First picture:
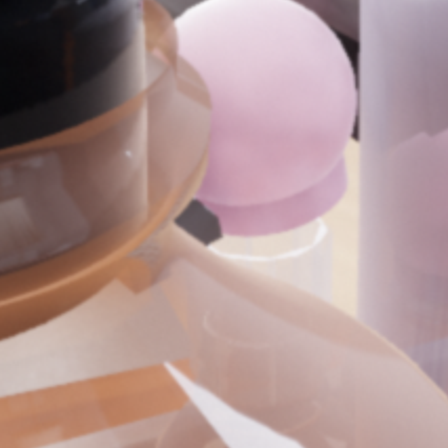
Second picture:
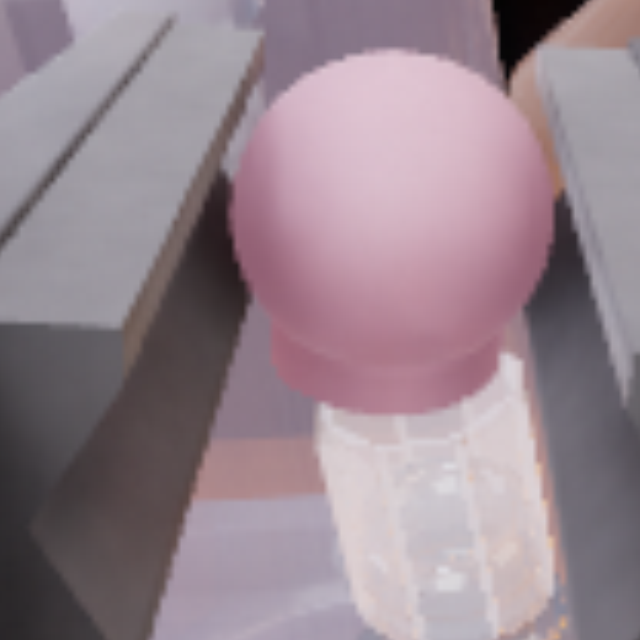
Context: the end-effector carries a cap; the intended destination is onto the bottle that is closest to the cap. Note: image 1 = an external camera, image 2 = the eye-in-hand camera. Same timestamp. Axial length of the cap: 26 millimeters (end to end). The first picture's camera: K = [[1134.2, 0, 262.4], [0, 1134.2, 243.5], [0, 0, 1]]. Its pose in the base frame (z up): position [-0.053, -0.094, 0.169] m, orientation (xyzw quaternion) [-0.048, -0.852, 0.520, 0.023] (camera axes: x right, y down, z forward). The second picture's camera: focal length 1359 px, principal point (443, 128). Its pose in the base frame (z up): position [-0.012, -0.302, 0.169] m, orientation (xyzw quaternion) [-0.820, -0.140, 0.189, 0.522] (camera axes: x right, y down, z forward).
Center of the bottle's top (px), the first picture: (258, 229)
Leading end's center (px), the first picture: (272, 194)
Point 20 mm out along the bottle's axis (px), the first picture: (255, 76)
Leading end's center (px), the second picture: (385, 348)
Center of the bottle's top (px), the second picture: (419, 387)
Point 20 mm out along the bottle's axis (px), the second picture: (375, 176)
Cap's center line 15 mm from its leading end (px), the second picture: (394, 188)
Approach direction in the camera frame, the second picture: [0.16, 0.91, 0.38]
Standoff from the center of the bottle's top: 4.3 mm
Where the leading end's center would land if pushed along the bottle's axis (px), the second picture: (394, 391)
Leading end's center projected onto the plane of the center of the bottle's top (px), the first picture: (272, 225)

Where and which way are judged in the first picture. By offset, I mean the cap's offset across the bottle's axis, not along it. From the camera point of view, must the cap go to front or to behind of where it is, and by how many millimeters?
To front, 1.1 mm

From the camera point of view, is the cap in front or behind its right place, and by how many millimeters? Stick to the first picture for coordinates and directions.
Behind, 1.1 mm

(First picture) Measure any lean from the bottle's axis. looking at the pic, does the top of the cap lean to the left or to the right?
left

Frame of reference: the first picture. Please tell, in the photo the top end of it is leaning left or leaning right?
left

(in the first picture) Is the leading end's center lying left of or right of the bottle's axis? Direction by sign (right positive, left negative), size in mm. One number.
1.8

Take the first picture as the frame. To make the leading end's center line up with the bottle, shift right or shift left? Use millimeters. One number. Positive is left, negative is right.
1.8

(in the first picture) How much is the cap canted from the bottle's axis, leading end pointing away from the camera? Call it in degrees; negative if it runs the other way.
5.8

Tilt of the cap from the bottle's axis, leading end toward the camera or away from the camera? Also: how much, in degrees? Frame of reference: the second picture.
3.2° away

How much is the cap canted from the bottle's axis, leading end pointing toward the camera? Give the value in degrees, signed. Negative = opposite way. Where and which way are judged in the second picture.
-3.2
